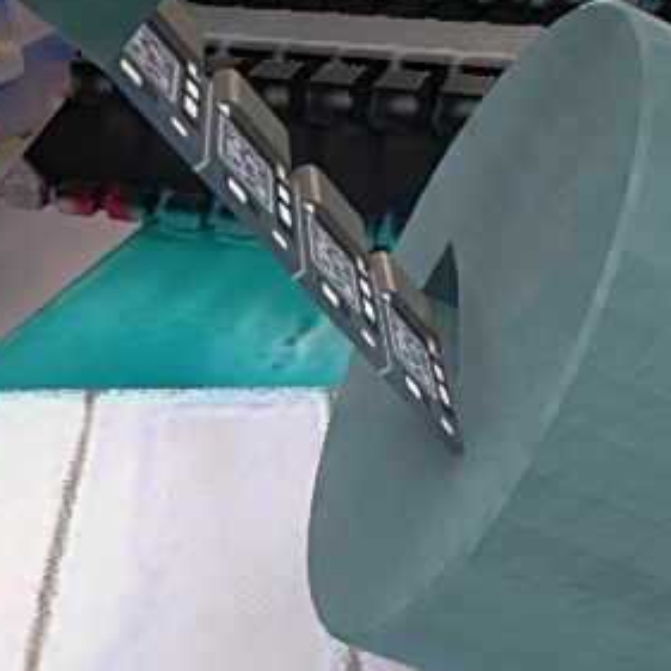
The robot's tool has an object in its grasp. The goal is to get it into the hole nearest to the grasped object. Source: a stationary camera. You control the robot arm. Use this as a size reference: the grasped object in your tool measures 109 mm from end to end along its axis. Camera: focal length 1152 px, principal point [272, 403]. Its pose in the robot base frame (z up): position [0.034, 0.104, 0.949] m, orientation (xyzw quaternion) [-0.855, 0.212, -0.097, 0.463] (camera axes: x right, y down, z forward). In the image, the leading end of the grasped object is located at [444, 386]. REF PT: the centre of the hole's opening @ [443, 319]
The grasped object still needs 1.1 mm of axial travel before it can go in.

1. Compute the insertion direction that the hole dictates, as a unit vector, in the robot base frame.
[0.78, -0.45, -0.43]
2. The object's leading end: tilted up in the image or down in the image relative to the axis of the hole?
Down
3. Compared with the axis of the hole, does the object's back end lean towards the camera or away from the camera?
Towards
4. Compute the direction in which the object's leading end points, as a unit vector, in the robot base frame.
[0.56, -0.22, -0.80]
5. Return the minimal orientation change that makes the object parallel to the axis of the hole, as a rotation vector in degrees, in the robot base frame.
[-16, -23, -5]
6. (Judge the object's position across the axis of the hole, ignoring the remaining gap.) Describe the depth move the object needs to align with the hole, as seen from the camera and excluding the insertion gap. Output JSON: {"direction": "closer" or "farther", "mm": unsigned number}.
{"direction": "farther", "mm": 11.8}
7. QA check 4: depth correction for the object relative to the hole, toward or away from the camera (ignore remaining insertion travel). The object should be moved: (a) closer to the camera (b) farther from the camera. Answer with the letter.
b
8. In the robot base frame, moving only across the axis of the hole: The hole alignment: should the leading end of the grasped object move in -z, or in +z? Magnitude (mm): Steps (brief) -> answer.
Move down in the image ≈ -5.6 mm, along [-0.56, -0.19, -0.81]
Move away from the camera ≈ 11.8 mm, along [0.28, 0.87, -0.40]
z: -5.6 × -0.81 + 11.8 × -0.4 = -0.2 mm
=> -z, 0.2 mm
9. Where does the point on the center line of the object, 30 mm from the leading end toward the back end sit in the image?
[226, 138]
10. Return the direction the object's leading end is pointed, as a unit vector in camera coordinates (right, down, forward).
[0.62, 0.62, 0.48]
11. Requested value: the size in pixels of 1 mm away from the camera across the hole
3.0
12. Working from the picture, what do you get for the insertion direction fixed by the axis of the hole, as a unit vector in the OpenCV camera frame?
[0.91, 0.36, 0.18]
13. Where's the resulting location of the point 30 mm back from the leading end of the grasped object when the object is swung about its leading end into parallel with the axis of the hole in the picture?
[125, 254]
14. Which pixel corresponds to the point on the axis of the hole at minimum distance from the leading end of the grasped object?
[433, 315]
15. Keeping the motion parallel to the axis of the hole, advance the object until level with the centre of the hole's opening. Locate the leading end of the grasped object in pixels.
[455, 390]
